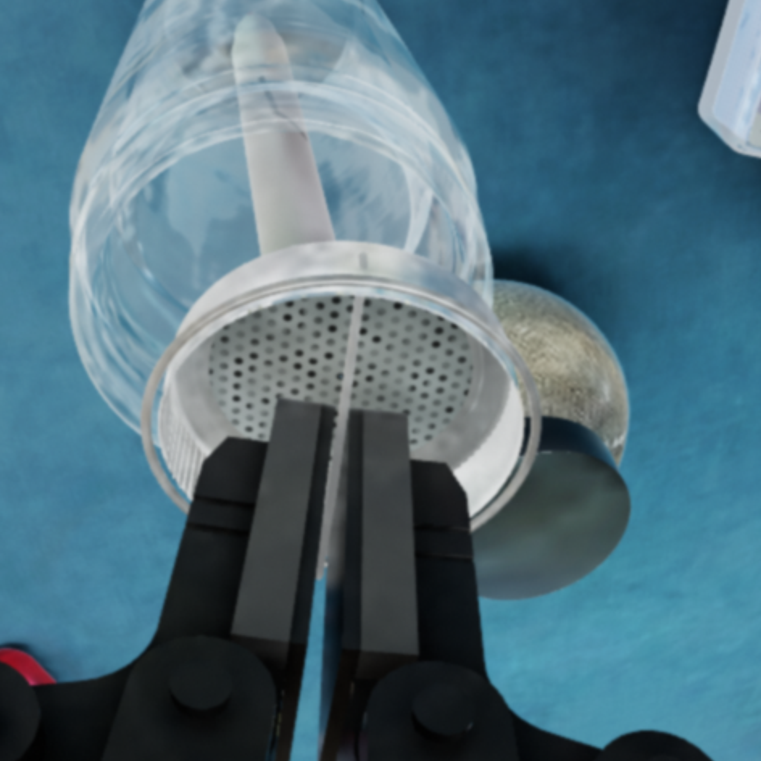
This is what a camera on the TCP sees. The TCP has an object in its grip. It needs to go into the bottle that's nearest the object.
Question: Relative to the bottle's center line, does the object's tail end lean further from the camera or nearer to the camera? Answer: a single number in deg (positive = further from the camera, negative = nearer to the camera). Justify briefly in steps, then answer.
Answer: Leading end at (340, 374)
10 mm back along its center line: (341, 424)
If it were straight, that would be at (348, 418)
The difference has a component of 5.8 px further from the camera
At about 6.15 px/mm, that's 5.8 / 6.15 = 0.9 mm
Its tail end leans asin(0.9 / 10) = 5° that way, so its leading end points nearer to the camera
So: 5
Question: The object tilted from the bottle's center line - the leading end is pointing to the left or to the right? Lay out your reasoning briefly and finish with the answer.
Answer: Leading end at (340, 374)
10 mm back along its center line: (341, 424)
If it were straight, that would be at (348, 418)
The difference has a component of 8.2 px to the left
At about 7.77 px/mm, that's 8.2 / 7.77 = 1.1 mm
Its tail end leans asin(1.1 / 10) = 6° that way, so its leading end points to the right
So: Right
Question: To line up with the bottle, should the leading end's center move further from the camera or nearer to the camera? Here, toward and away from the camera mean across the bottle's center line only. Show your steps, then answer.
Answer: Leading end at (340, 374), bottle at (283, 316)
Gap along the axis ≈ 5.1 mm
Pushed straight in, it lands at (337, 353)
Its miss has a component of 44.2 px further from the camera
Scale that way ≈ 6.07 px/mm
Offset = 44.2 / 6.07 = 7.3 mm
So: Nearer
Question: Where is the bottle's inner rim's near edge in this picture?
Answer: (256, 133)
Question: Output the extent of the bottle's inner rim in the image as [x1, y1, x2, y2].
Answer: [88, 132, 475, 465]
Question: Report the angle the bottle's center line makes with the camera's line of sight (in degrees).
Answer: 31°
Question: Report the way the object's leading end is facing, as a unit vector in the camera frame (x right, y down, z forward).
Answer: [-0.01, -0.63, 0.77]
